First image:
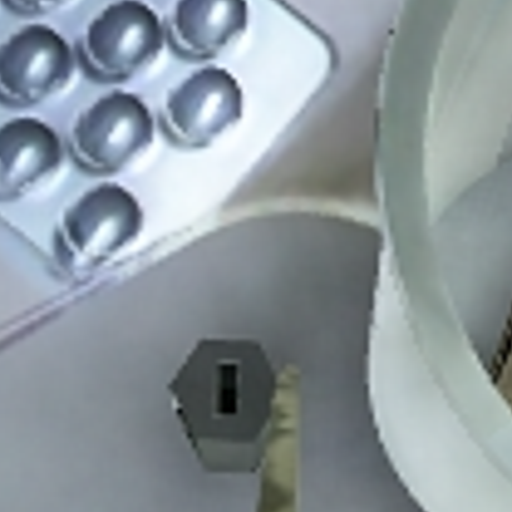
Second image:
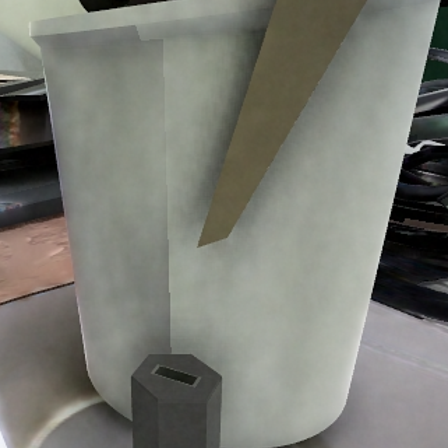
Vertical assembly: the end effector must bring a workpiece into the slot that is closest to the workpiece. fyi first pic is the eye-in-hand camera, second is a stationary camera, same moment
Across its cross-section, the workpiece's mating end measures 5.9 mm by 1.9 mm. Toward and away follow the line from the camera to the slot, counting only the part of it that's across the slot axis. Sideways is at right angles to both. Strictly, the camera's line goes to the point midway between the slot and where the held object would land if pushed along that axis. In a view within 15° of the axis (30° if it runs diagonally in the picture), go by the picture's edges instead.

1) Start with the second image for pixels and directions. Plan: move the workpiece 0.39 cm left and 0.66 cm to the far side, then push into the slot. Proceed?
Not yet. That move goes the wrong way. Tilt the workpiece's top 21.1 degrees left and 9.1 degrees to the far side, pivoting on its leading end. Turn it 3.6 degrees clockwise, as seen from its top. Shift the workpiece 0.39 cm left and 0.66 cm to the near side. Then guide it straight in.
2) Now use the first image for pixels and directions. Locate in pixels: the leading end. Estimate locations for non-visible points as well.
(290,371)
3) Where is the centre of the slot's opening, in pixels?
(227,389)
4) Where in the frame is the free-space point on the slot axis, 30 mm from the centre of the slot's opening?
(221,338)
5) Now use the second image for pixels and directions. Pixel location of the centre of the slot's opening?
(175,375)
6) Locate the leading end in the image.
(201,247)
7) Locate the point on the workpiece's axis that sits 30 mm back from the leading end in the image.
(291,74)
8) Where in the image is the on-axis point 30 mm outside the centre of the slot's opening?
(175,213)
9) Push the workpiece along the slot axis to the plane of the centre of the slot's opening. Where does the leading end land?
(199,355)
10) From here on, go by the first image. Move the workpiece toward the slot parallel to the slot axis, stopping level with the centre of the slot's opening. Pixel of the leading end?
(285,403)
